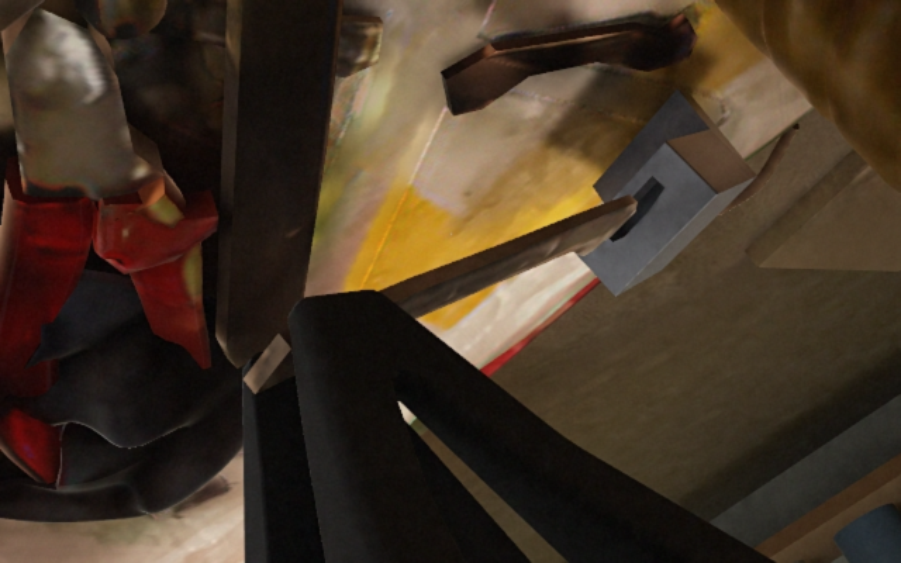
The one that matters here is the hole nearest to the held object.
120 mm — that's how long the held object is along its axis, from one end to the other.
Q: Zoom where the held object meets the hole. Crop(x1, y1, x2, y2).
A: crop(490, 120, 730, 360)
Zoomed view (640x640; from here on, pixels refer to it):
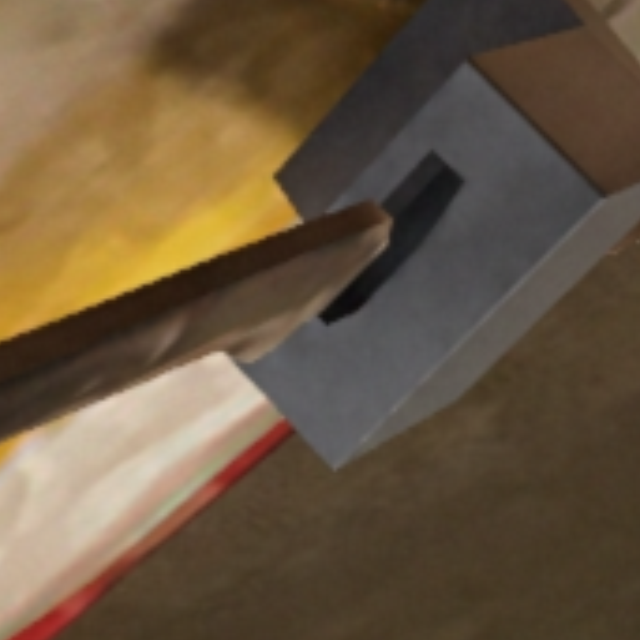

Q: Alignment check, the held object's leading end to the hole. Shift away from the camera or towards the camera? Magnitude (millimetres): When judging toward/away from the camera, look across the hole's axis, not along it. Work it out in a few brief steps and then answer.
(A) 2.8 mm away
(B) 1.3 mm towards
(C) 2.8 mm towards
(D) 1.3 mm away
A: Leading end at [351, 263], hole at [382, 243]
Gap along the axis ≈ 14.2 mm
Pushed straight in, it lands at [412, 238]
Its miss has a component of 29.4 px towards the camera
Scale that way ≈ 10.36 px/mm
Offset = 29.4 / 10.36 = 2.8 mm
Answer: A

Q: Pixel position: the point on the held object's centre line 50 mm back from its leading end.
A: [76, 382]

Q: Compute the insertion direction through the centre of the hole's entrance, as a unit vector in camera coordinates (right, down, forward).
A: [0.53, -0.21, 0.82]

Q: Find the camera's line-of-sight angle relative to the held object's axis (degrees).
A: 24 degrees

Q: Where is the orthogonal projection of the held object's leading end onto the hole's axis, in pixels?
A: [321, 268]
